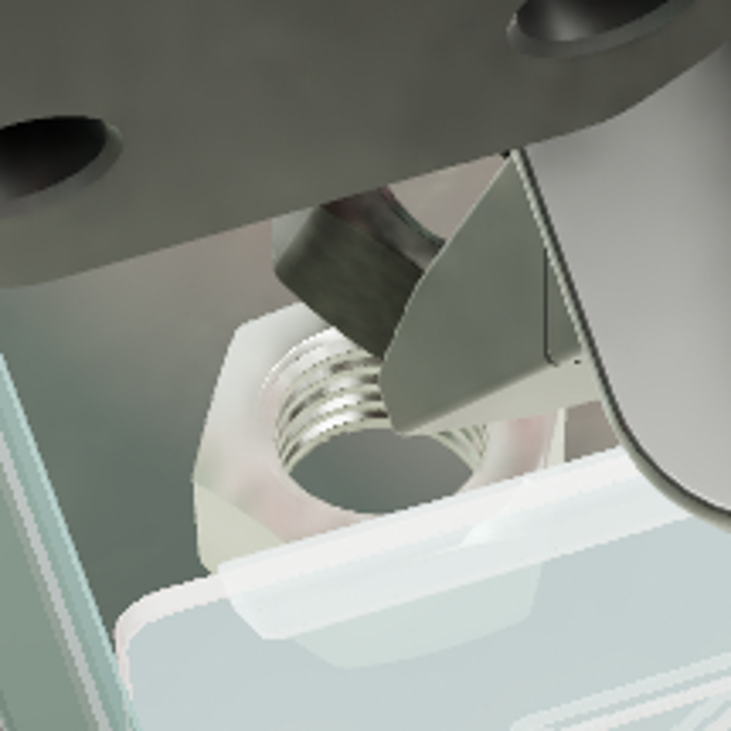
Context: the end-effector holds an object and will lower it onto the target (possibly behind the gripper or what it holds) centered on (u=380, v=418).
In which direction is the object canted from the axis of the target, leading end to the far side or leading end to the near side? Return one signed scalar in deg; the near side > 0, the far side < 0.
-11

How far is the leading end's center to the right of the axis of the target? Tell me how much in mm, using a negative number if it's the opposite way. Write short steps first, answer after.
Leading end at (426, 229), target at (380, 418)
Gap along the axis ≈ 17.7 mm
Pushed straight on, it lands at (427, 397)
Its miss has a component of 47.0 px right
Scale that way ≈ 14.95 px/mm
Offset = 47.0 / 14.95 = 3.1 mm
Answer: +3.1

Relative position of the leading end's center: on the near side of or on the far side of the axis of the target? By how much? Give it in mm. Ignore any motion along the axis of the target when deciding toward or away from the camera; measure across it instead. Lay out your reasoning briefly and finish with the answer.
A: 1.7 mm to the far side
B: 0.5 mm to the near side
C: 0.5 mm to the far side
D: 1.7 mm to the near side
Leading end at (426, 229), target at (380, 418)
Gap along the axis ≈ 17.7 mm
Pushed straight on, it lands at (427, 397)
Its miss has a component of 20.1 px to the far side
Scale that way ≈ 11.95 px/mm
Offset = 20.1 / 11.95 = 1.7 mm
Answer: A

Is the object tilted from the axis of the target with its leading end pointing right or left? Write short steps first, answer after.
Leading end at (426, 229)
10 mm back along its center line: (480, 155)
If it were straight, that would be at (425, 126)
The difference has a component of 53.8 px right
At about 16.29 px/mm, that's 53.8 / 16.29 = 3.3 mm
Its upper end leans asin(3.3 / 10) = 19° that way, so its leading end points left
Answer: left

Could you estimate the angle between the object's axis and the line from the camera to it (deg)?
34°

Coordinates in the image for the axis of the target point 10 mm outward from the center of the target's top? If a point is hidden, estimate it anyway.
(378, 325)

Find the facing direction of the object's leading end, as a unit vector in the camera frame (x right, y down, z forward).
[-0.29, 0.44, 0.85]
